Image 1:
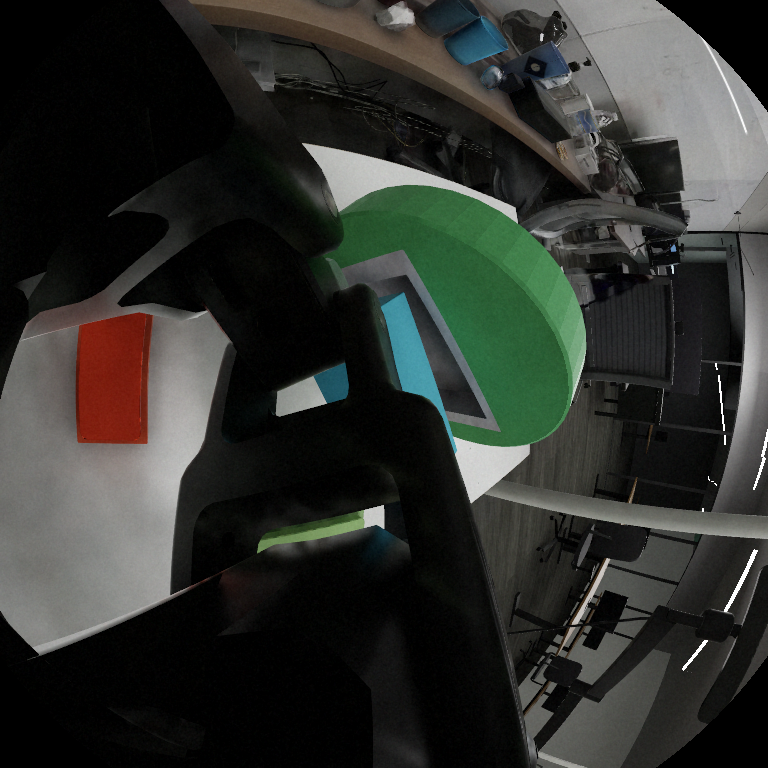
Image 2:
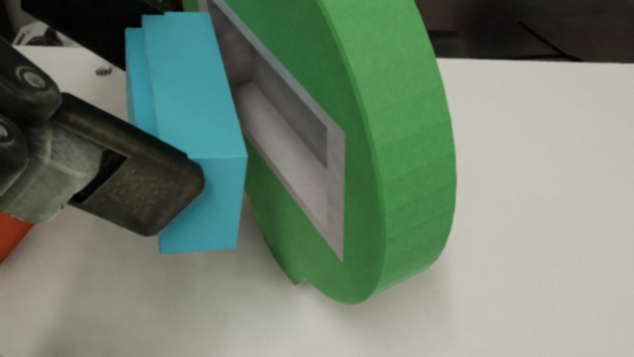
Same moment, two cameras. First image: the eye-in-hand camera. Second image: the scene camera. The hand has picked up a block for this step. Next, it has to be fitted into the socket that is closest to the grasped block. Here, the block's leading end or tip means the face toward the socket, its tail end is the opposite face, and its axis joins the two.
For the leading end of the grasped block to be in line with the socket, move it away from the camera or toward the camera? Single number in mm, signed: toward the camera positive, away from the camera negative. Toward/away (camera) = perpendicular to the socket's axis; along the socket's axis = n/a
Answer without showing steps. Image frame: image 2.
-0.2
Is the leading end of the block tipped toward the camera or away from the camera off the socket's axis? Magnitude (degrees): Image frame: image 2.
toward, 5°
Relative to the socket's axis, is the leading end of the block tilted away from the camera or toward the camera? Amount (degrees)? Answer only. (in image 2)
toward, 5°
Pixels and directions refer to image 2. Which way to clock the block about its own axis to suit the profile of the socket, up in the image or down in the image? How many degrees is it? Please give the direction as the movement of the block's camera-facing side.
up, 1°
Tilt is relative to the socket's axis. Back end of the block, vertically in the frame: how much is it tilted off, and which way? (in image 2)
19°, up
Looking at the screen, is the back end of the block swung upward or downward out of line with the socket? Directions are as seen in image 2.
upward
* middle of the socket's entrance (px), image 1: [416, 356]
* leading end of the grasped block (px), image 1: [398, 381]
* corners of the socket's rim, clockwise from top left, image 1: [338, 290], [406, 274], [487, 419], [421, 405]
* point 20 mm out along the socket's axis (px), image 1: [387, 394]
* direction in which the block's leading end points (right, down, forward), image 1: [0.55, -0.53, 0.64]
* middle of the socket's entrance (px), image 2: [264, 107]
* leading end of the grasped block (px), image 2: [221, 123]
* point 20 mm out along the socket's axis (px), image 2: [198, 132]
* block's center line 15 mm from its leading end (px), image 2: [165, 124]
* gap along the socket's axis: 13.0 mm
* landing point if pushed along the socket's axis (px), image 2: [264, 107]
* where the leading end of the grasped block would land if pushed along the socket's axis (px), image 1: [416, 356]
